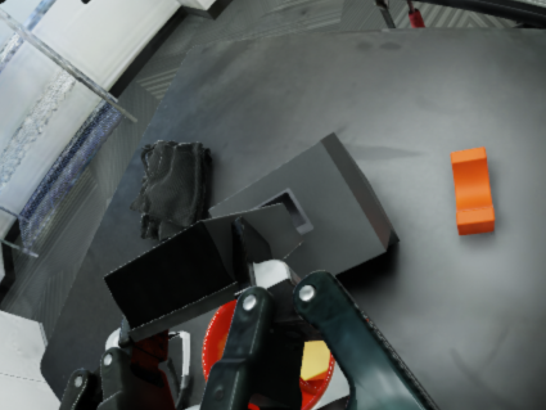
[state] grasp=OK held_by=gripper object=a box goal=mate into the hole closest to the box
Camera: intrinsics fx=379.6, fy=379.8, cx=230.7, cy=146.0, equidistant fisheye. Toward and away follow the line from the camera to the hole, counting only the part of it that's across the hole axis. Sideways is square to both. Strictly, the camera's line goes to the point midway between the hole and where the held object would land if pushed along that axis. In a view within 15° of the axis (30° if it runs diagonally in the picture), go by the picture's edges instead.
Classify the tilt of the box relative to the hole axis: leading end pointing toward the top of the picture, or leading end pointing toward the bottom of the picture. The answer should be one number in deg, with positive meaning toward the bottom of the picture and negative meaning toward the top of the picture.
5
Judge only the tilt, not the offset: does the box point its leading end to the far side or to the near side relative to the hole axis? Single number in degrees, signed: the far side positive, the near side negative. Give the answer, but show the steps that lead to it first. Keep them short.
Leading end at (261, 239)
50 mm back along its center line: (235, 252)
If it were straight, that would be at (225, 272)
The difference has a component of 18.9 px to the near side
At about 1.42 px/mm, that's 18.9 / 1.42 = 13.3 mm
Its rear end leans asin(13.3 / 50) = 15° that way, so its leading end points to the far side
Answer: 15
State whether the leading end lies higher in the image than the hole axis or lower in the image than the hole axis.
lower
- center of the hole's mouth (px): (268, 226)
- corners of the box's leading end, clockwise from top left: (219, 238), (283, 201), (305, 239), (239, 275)
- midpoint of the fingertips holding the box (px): (195, 256)
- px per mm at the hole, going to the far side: 1.2
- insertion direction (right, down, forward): [0.46, -0.16, 0.87]
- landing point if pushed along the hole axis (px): (272, 228)
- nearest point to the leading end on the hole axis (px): (257, 236)
